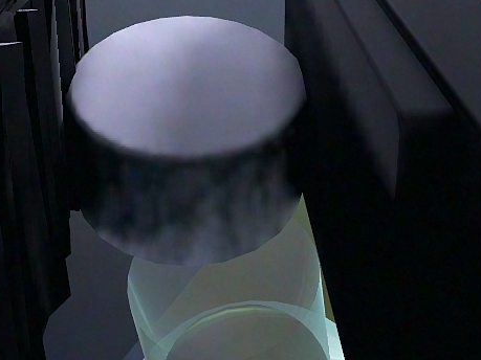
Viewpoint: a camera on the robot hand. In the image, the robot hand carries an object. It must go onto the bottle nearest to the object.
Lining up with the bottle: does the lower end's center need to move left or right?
Right
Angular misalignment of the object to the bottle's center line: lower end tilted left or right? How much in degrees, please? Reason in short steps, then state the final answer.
Lower end at (189, 178)
10 mm back along its center line: (187, 105)
If it were straight, that would be at (174, 106)
The difference has a component of 13.2 px right
At about 9.58 px/mm, that's 13.2 / 9.58 = 1.4 mm
Its back end leans asin(1.4 / 10) = 8° that way, so its lower end points left
Final answer: Left, 8°
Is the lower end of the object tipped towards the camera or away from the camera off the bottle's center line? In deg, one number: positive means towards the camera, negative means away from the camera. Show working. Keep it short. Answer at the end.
Lower end at (189, 178)
10 mm back along its center line: (187, 105)
If it were straight, that would be at (174, 106)
The difference has a component of 1.7 px towards the camera
At about 5.89 px/mm, that's 1.7 / 5.89 = 0.3 mm
Its back end leans asin(0.3 / 10) = 2° that way, so its lower end points away from the camera
Final answer: -2
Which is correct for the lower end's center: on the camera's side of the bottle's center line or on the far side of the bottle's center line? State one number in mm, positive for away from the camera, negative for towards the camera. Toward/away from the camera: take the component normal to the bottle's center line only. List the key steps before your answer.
Lower end at (189, 178), bottle at (222, 269)
Gap along the axis ≈ 11.4 mm
Pushed straight on, it lands at (204, 250)
Its miss has a component of 22.6 px away from the camera
Scale that way ≈ 7.07 px/mm
Offset = 22.6 / 7.07 = 3.2 mm
Final answer: 3.2
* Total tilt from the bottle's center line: 8°
